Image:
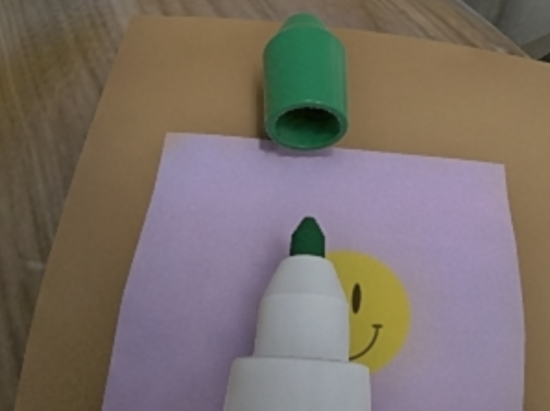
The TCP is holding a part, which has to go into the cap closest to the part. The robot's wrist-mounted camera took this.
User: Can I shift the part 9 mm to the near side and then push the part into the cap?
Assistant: No. That move goes the wrong way. Swing the part's tail end 4° right and 3° to the far side, pivoting on its leading end. Move the part 9 mm to the far side. Then push it straight in.

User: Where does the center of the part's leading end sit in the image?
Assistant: [309, 218]

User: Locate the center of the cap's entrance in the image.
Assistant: [307, 128]

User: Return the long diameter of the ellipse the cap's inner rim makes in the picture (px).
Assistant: 66 px

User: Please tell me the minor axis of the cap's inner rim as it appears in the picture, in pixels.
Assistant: 39 px

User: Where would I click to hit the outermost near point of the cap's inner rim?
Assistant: [306, 108]

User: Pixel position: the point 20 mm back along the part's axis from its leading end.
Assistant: [301, 358]

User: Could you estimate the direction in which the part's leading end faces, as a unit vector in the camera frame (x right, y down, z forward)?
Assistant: [0.07, -0.83, 0.56]

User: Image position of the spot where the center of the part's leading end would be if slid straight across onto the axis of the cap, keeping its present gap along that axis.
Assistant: [310, 241]

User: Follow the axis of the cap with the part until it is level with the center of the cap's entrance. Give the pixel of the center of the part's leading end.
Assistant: [305, 97]
